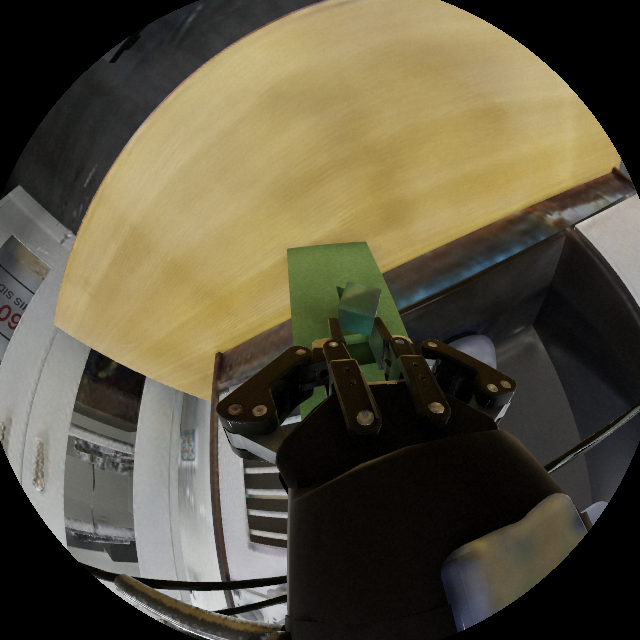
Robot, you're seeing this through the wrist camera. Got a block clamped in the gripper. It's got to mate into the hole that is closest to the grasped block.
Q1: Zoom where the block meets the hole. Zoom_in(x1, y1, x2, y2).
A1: zoom_in(310, 280, 410, 380)
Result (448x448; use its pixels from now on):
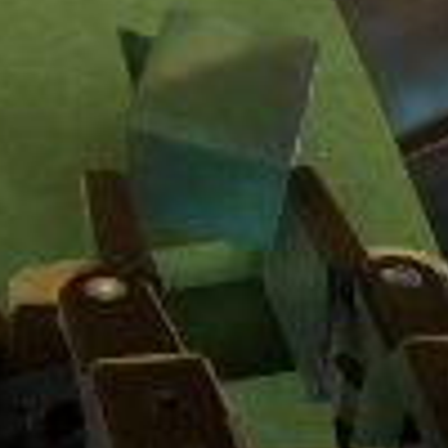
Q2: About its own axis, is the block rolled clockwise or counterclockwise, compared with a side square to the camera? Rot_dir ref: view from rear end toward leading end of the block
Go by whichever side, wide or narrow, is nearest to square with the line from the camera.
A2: clockwise
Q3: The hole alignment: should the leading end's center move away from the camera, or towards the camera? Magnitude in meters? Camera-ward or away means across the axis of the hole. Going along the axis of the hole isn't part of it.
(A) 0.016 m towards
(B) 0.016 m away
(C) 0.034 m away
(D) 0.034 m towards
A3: A
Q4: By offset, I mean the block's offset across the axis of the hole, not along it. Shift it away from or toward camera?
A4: Toward
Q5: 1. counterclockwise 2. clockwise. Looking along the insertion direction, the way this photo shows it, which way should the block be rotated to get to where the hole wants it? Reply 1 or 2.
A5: 1
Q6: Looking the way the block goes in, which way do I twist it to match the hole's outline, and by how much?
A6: Counterclockwise, 28°
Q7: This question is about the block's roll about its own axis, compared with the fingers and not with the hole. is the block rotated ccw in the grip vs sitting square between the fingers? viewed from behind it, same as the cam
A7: no
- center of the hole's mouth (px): (227, 308)
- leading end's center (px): (215, 174)
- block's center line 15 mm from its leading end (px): (221, 121)
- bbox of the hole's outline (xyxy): [134, 232, 323, 392]
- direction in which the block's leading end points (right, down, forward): [0.06, 0.56, 0.83]
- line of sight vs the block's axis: 35°
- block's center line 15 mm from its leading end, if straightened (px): (224, 117)
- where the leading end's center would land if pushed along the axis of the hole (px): (205, 228)
